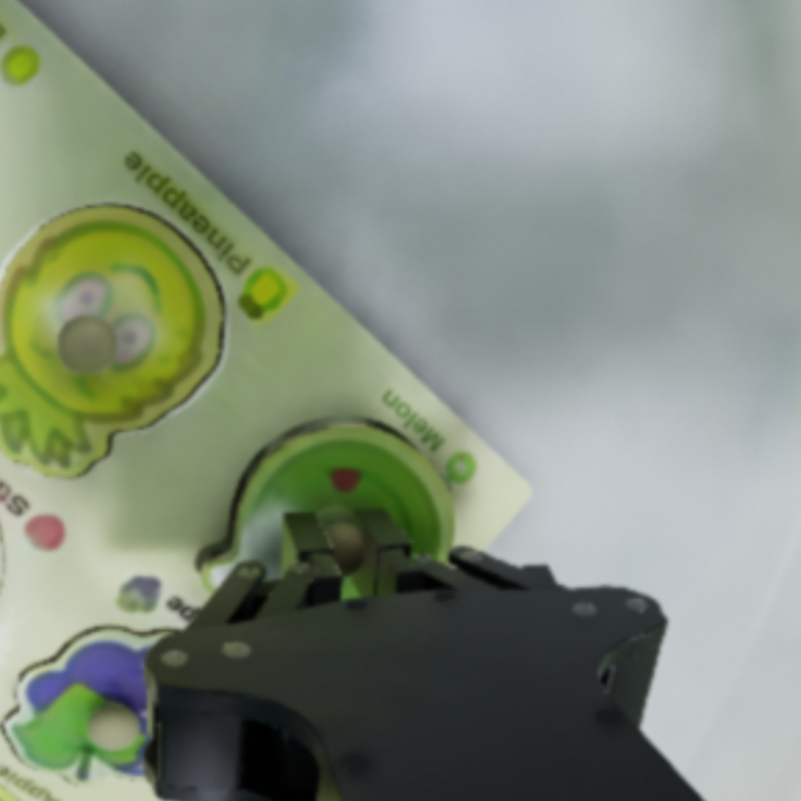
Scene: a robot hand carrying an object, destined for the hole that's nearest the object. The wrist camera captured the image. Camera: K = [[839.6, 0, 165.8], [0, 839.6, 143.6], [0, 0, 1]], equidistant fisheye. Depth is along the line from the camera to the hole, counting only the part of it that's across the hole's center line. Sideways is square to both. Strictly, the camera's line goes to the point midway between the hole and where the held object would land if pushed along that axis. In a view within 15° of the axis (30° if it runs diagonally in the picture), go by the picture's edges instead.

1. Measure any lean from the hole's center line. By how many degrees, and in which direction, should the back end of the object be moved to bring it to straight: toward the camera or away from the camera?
10.3°, away from the camera
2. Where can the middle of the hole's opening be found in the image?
[320, 538]
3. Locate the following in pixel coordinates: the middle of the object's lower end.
[327, 552]
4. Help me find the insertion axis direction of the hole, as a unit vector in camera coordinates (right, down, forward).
[-0.12, 0.03, 0.99]
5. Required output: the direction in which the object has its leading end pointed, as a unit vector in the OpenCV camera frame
[-0.03, 0.19, 0.98]
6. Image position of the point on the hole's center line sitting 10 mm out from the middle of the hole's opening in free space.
[332, 555]
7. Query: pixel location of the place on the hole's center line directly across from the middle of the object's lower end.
[328, 549]
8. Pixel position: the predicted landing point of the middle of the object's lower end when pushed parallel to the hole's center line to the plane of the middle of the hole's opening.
[320, 541]
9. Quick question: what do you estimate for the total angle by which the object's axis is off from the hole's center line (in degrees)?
10.3
